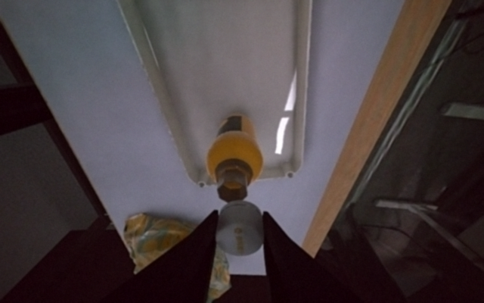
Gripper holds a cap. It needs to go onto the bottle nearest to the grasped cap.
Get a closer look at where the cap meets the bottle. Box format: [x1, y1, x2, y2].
[180, 170, 280, 270]
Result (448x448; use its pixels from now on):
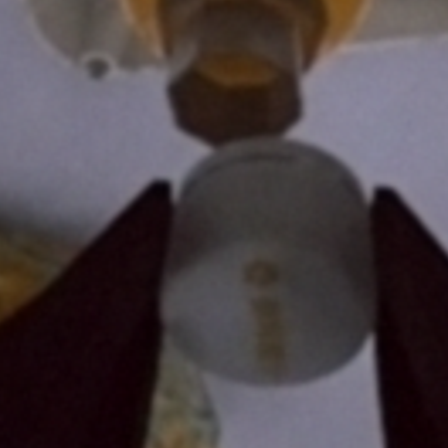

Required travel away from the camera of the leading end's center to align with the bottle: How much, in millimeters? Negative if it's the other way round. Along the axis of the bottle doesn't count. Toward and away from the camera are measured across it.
-3.6

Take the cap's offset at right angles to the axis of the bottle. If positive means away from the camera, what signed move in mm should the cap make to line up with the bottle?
-3.6 mm

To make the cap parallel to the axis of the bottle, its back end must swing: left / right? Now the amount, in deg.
1 degree right

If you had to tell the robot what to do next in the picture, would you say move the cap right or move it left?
I'd say move it left.

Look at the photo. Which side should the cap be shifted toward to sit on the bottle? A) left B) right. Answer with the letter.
A

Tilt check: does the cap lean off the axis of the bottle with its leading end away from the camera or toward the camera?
away

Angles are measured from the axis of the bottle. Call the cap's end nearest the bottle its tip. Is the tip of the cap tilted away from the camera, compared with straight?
Yes

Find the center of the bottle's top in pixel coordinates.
[235, 103]

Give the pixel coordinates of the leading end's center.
[271, 211]

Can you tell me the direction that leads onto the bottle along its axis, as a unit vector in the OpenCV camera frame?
[0.00, -0.50, 0.86]

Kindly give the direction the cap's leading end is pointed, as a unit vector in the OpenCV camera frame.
[0.02, -0.42, 0.91]

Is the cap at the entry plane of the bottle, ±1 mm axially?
no

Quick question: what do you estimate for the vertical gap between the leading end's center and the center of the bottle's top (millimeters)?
19.7

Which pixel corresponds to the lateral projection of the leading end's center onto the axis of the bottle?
[228, 194]

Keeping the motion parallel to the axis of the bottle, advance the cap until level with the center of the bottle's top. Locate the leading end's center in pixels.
[273, 119]
